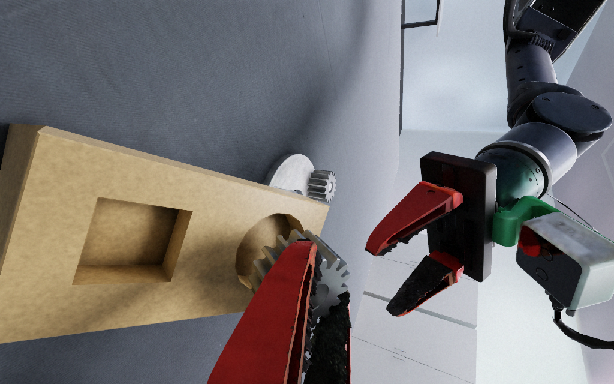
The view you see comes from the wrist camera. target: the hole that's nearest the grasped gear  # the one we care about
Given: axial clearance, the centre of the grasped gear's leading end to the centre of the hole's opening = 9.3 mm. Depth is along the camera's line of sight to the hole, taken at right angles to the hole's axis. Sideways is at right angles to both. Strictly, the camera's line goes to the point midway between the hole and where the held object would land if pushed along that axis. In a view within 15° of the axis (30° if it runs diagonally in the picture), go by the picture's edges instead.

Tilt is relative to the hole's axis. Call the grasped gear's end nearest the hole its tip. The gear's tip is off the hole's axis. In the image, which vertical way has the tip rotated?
Up

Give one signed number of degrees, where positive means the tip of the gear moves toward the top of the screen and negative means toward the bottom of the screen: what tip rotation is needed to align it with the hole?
-11

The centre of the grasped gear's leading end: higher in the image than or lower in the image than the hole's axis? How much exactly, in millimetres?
lower, 0.6 mm

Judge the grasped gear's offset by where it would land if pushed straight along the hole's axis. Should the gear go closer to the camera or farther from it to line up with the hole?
Closer

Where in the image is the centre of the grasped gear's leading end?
(287, 264)

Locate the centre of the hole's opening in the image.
(273, 251)

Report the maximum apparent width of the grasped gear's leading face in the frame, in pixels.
85 px

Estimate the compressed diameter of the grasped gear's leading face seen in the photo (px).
53 px

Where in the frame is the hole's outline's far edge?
(295, 268)

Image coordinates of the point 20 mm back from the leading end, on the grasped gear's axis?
(308, 290)

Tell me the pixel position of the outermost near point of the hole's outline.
(247, 231)

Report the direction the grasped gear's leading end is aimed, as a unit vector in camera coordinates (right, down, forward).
[-0.54, -0.42, 0.73]

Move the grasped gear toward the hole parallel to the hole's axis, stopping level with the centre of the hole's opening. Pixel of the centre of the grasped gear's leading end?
(277, 256)

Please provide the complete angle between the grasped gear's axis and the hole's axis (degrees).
11°
